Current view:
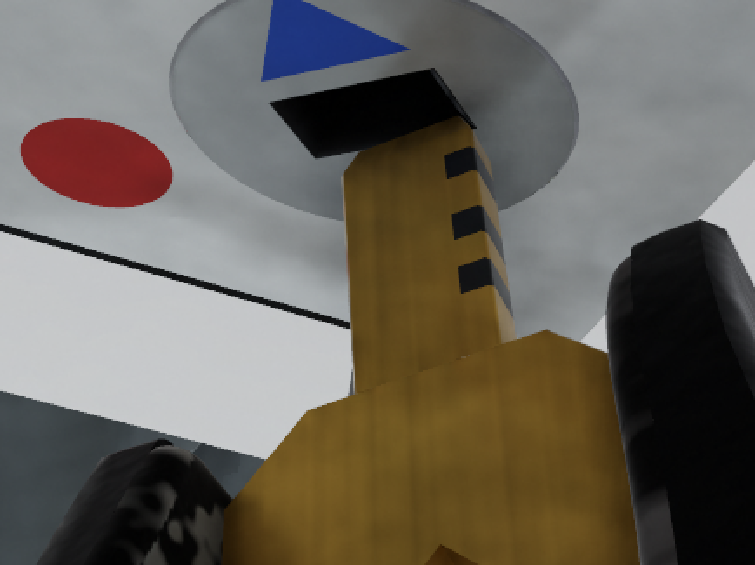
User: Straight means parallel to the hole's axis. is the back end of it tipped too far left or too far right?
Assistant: right
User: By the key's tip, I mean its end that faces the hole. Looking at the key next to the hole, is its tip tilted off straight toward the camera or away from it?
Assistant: Its tip is tilted off away from the camera.
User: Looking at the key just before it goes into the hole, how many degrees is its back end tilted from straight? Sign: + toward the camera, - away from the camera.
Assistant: +15°
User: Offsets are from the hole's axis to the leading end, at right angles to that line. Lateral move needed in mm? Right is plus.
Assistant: -3 mm
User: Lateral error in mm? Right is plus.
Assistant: 3 mm
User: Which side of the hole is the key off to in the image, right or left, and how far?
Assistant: Right, 3 mm
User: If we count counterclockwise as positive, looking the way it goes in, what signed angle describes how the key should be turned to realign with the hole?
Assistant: 2°
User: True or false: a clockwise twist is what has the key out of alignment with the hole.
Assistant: True
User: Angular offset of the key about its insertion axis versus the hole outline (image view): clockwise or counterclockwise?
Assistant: clockwise
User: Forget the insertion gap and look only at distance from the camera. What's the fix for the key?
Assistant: Move it away from the camera.
